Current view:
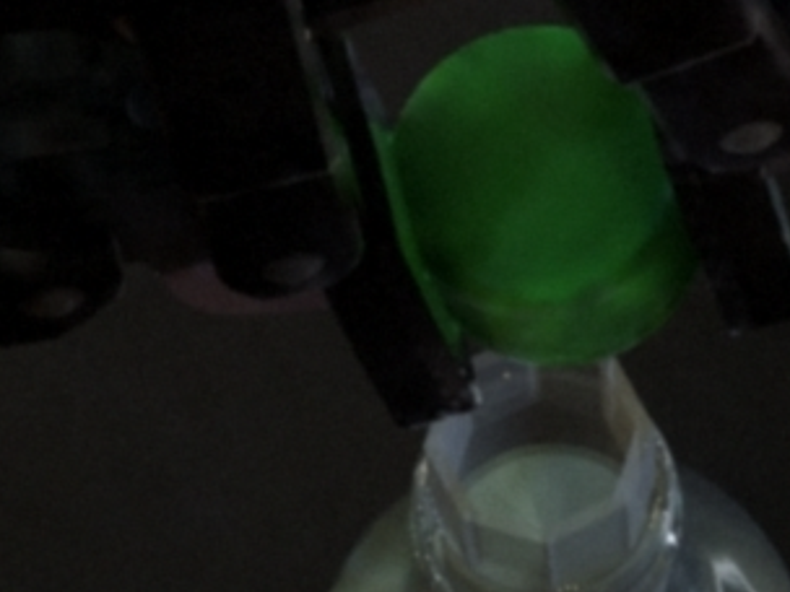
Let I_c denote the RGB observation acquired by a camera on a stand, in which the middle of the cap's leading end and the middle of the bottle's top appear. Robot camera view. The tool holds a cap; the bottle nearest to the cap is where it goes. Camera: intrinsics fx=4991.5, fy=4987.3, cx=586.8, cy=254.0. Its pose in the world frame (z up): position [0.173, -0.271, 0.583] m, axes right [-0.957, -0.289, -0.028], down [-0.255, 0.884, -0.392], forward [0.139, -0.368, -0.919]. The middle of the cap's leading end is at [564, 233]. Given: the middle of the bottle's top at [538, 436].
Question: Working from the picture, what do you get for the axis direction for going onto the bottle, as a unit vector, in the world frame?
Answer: [0.00, 0.00, -1.00]

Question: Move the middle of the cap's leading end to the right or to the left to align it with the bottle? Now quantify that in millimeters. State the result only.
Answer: 3.9 mm left

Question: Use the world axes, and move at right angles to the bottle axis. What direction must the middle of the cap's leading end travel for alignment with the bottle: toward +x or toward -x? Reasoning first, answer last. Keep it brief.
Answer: Move to the right ≈ -3.9 mm, along [-0.93, -0.37, 0.00]
Move further from the camera ≈ -13.5 mm, along [0.37, -0.93, 0.00]
x: -3.9 × -0.93 + -13.5 × 0.37 = -1.4 mm
Answer: -x

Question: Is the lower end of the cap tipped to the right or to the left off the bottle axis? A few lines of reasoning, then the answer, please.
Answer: Lower end at [564, 233]
10 mm back along its center line: [546, 191]
If it were straight, that would be at [560, 186]
The difference has a component of 15.3 px to the left
At about 11.74 px/mm, that's 15.3 / 11.74 = 1.3 mm
Its top leans asin(1.3 / 10) = 7° that way, so its lower end points to the right
Answer: right

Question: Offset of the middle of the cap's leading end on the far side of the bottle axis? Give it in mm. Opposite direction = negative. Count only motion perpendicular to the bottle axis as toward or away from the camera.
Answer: +13.5

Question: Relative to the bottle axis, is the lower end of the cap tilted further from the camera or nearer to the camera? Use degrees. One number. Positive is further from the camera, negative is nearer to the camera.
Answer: +1

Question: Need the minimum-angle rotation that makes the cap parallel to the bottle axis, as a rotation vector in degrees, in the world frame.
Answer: [4, -6, 0]
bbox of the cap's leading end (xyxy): [422, 101, 707, 368]
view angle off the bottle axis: 21°
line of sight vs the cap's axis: 23°
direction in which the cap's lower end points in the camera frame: [0.16, 0.35, 0.92]
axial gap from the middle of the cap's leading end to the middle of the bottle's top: 13.3 mm
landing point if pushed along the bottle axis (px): [569, 292]
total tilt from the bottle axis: 8°
